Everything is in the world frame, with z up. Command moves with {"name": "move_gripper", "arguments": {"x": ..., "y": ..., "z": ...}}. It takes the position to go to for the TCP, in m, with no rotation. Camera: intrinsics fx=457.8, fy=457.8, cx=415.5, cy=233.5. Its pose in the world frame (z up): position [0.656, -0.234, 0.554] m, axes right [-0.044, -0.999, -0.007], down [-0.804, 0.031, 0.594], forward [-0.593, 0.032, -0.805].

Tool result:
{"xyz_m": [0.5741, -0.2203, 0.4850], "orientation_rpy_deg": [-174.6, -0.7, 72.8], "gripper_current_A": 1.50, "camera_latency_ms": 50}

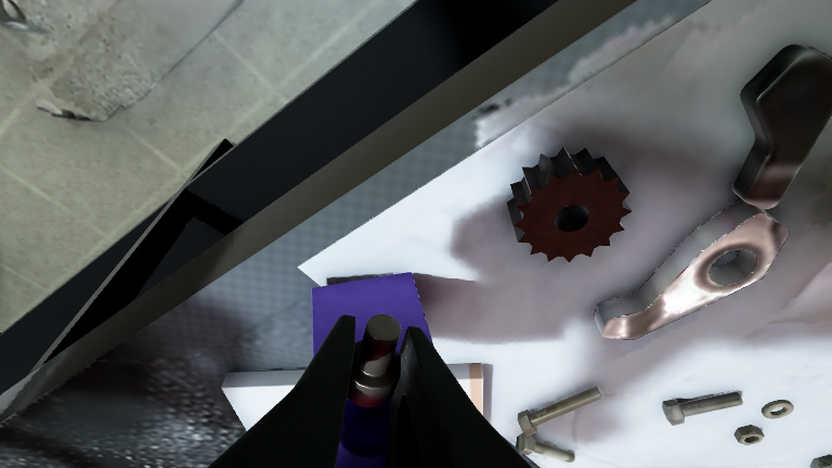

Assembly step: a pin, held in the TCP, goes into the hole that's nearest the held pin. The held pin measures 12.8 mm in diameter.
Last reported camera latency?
50 ms

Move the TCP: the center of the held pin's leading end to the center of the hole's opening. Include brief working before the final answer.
Now at [0.5741, -0.2203, 0.4850]
Move by [-0.0127, 0.0000, 0.0018]
x: 0.5741 - 0.0127 = 0.5614
y: -0.2203 + 0.0000 = -0.2203
z: 0.4850 + 0.0018 = 0.4868
Answer: {"name": "move_gripper", "arguments": {"x": 0.5614, "y": -0.2203, "z": 0.4868}}
